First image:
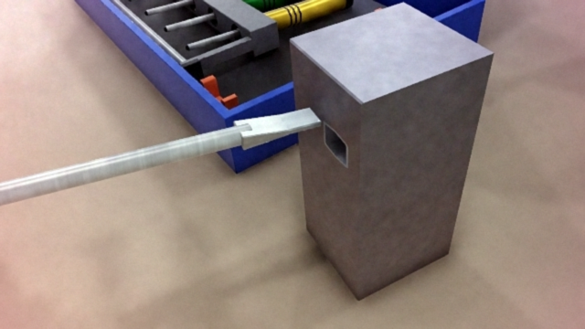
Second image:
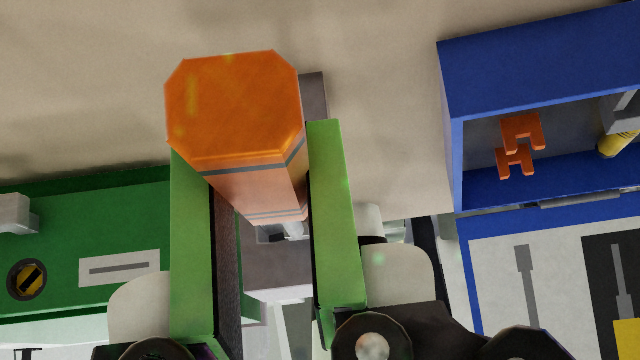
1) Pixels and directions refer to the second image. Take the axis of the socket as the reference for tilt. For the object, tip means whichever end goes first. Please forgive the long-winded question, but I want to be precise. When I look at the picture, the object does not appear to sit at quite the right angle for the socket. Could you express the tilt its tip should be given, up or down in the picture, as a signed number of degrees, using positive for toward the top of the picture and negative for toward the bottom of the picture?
-5°
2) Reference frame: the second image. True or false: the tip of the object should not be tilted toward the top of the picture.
True
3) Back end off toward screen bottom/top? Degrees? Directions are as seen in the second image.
Toward screen bottom, 5°
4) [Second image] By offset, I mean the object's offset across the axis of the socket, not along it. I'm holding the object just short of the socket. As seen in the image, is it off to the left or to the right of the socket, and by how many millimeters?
To the right, 11 mm
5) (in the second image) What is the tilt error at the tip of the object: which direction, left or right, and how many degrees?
Left, 4°
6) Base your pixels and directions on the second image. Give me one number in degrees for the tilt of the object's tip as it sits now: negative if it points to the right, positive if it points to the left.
+4°
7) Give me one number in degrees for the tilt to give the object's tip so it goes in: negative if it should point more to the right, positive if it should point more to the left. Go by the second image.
-4°
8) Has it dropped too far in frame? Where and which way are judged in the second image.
Yes
